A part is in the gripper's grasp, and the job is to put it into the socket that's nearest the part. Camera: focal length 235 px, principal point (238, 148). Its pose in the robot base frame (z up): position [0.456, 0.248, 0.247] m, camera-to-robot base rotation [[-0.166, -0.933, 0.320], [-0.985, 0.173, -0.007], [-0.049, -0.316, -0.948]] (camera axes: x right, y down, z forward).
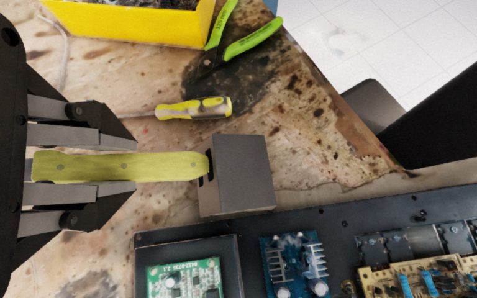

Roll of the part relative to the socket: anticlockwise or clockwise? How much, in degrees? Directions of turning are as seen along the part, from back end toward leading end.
1 degree clockwise
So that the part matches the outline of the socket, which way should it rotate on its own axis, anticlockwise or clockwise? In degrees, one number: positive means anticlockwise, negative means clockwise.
1
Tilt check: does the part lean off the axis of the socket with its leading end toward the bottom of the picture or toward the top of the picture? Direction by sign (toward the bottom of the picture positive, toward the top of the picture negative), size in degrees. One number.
1
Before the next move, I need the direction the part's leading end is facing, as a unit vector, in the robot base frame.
[-0.02, -0.90, -0.44]
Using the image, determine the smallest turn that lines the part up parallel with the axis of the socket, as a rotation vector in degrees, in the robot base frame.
[2, 0, 1]
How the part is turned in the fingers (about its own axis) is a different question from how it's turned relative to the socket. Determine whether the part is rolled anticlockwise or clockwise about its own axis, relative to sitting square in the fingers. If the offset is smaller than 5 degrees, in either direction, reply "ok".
Anticlockwise
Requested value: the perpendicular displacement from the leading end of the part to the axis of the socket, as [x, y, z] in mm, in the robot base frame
[0.1, -0.1, 0.2]
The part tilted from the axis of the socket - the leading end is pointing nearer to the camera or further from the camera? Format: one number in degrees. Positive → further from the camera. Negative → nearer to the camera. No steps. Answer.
-2
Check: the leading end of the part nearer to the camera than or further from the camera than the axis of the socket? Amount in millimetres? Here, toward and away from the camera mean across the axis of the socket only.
Hard to tell from this view: somewhere between 8.0 mm nearer and 3.0 mm further. A closer look or another angle would help.
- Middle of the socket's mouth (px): (209, 164)
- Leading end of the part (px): (208, 164)
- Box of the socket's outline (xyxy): [205, 147, 213, 182]
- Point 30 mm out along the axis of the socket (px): (171, 166)
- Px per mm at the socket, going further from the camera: 0.4
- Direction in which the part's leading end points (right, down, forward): [0.91, 0.00, 0.42]
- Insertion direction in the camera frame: [0.89, -0.01, 0.45]
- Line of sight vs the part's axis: 73 degrees
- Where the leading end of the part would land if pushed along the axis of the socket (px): (209, 164)
